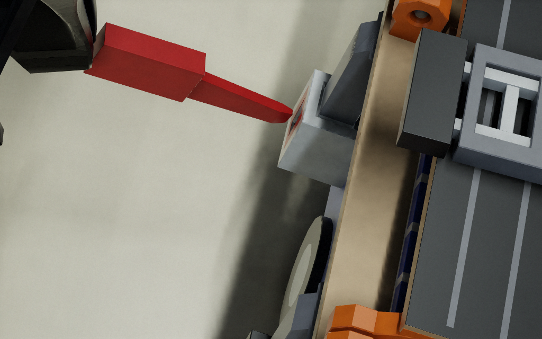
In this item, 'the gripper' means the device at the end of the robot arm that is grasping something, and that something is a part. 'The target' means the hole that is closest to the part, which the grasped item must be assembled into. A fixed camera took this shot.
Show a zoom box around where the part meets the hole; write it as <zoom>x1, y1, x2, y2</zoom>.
<zoom>170, 40, 310, 180</zoom>
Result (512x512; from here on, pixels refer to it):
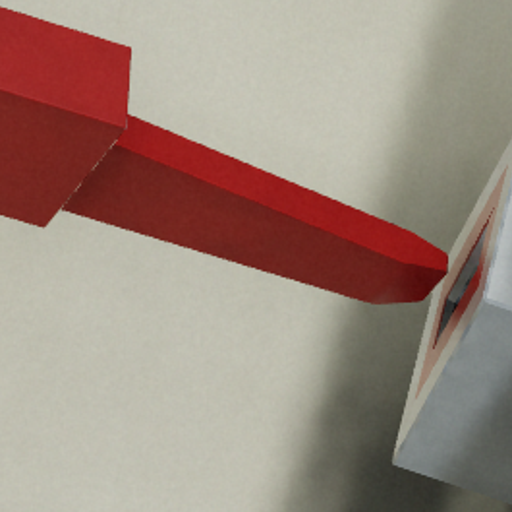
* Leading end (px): (434, 279)
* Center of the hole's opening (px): (462, 283)
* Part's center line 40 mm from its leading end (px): (35, 157)
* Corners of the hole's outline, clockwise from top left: (487, 223), (476, 267), (437, 342), (448, 298)
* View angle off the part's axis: 69°
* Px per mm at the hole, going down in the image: 11.0
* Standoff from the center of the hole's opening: 2.0 mm
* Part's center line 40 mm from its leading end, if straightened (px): (20, 139)
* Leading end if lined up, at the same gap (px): (441, 275)
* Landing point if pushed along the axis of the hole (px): (456, 286)

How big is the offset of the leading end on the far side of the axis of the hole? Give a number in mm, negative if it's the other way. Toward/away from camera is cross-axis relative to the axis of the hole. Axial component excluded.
4.1

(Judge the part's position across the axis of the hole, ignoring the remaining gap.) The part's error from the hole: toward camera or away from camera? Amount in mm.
Away from camera, 4.1 mm.

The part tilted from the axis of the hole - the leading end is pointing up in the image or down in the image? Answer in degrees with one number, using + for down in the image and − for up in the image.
-2

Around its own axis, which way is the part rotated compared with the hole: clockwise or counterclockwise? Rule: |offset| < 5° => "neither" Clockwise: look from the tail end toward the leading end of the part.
neither

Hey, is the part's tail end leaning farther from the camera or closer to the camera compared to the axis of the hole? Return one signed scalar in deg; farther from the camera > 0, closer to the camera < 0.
-15
